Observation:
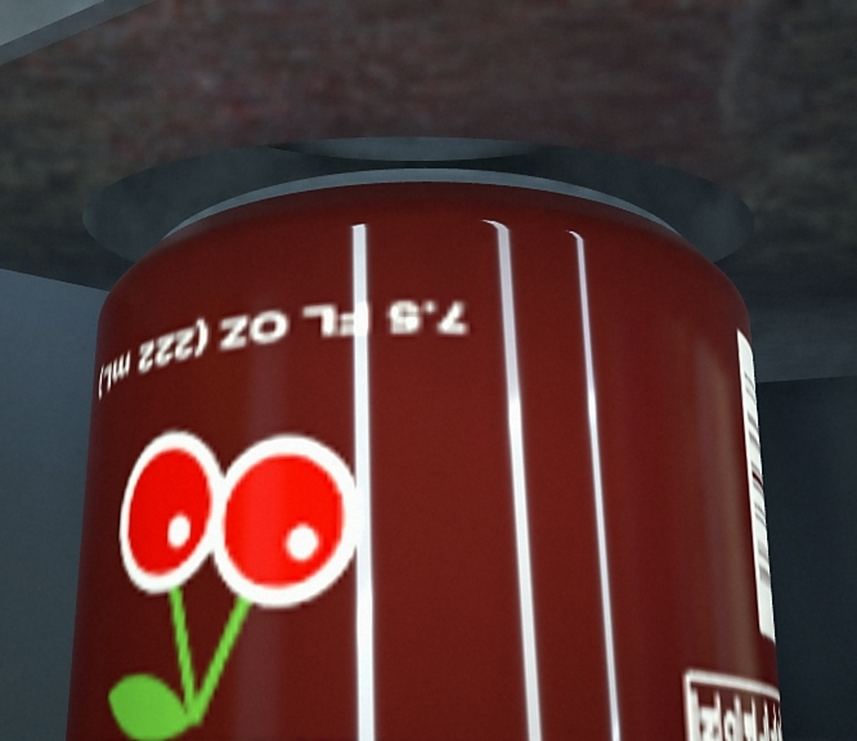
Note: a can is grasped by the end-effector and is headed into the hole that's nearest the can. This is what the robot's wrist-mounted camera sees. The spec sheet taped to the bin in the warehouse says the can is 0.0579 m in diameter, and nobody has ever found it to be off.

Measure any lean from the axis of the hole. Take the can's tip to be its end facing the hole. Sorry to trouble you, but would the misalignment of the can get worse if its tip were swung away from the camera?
Yes

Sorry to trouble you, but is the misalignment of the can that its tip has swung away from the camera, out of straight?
Yes

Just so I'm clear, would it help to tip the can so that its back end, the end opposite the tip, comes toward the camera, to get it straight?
No
